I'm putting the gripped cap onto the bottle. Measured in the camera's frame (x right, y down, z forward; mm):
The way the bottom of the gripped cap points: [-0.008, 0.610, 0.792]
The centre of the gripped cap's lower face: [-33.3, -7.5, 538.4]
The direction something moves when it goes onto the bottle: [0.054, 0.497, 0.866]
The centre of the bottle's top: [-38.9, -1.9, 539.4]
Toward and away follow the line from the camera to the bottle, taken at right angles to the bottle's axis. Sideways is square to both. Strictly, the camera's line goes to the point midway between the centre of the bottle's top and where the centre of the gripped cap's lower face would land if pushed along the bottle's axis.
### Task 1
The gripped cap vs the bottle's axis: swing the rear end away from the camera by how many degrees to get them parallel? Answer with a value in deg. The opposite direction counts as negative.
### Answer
-7
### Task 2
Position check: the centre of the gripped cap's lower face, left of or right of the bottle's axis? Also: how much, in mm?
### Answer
Right, 6.7 mm
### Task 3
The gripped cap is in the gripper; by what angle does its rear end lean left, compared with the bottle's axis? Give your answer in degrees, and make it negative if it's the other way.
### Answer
-5
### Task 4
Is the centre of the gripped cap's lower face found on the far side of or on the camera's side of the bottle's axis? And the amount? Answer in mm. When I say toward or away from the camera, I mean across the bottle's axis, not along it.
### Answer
Far side, 2.9 mm
